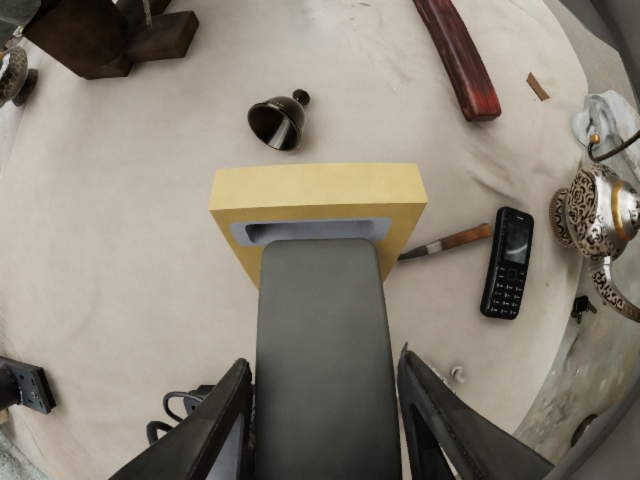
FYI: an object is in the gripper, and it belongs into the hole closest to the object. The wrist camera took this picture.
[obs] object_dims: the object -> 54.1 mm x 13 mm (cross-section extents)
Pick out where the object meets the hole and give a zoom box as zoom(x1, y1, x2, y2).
zoom(140, 130, 490, 480)
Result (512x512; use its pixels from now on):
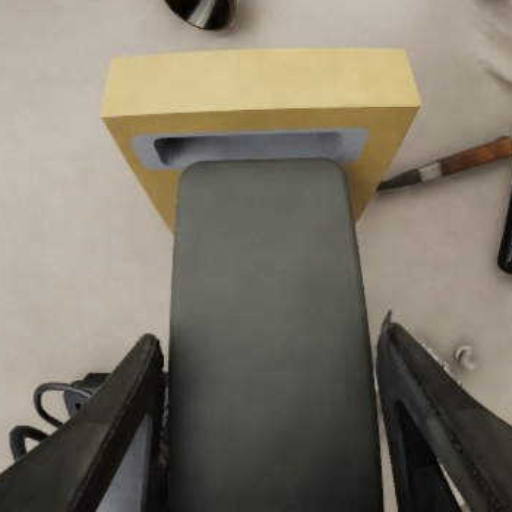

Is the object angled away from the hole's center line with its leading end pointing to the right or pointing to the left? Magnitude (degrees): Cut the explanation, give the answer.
0°

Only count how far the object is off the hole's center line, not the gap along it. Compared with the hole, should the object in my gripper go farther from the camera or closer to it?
It should go closer to the camera.

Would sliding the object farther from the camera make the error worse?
Yes

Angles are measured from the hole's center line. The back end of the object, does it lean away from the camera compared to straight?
No

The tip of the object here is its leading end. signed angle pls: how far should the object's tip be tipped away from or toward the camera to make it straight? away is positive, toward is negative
-5°

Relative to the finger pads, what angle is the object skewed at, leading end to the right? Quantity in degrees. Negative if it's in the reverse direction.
-1
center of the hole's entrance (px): x=249, y=150
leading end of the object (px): x=262, y=166
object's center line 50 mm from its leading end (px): x=268, y=317
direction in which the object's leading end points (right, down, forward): [-0.04, -0.83, 0.55]
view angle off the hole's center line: 60°
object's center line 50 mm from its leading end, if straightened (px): x=267, y=319
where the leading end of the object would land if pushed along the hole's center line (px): x=261, y=161
